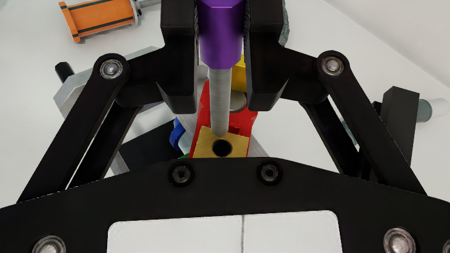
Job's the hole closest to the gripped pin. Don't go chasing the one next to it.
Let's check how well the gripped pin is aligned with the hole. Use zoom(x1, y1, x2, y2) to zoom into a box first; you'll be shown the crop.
zoom(180, 80, 280, 180)
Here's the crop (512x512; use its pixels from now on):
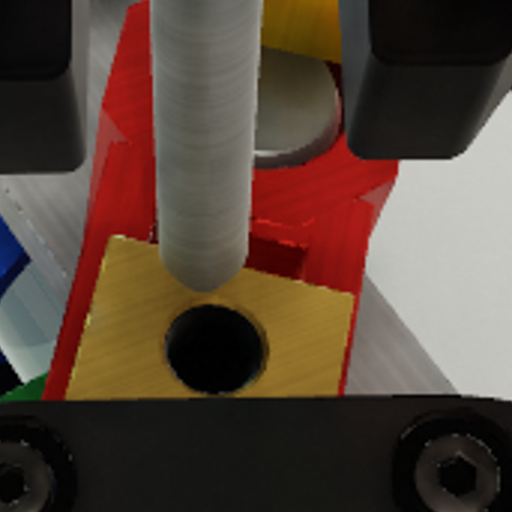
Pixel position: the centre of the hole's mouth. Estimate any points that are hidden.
[214, 347]
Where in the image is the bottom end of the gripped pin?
[202, 269]
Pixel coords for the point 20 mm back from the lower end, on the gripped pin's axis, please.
[204, 148]
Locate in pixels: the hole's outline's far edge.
[226, 306]
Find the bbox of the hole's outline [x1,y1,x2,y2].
[166, 304, 261, 392]
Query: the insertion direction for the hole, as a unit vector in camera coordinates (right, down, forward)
[-0.15, 0.49, 0.86]
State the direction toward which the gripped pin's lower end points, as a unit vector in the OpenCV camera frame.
[-0.02, 0.51, 0.86]
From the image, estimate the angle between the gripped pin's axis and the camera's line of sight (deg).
29
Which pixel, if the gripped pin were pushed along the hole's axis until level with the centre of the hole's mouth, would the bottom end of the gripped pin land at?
[197, 288]
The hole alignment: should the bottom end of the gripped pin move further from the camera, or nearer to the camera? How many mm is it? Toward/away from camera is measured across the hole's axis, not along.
5 mm nearer
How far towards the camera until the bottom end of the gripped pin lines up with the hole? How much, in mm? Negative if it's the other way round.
5
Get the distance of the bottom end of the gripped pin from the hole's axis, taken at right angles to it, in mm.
6
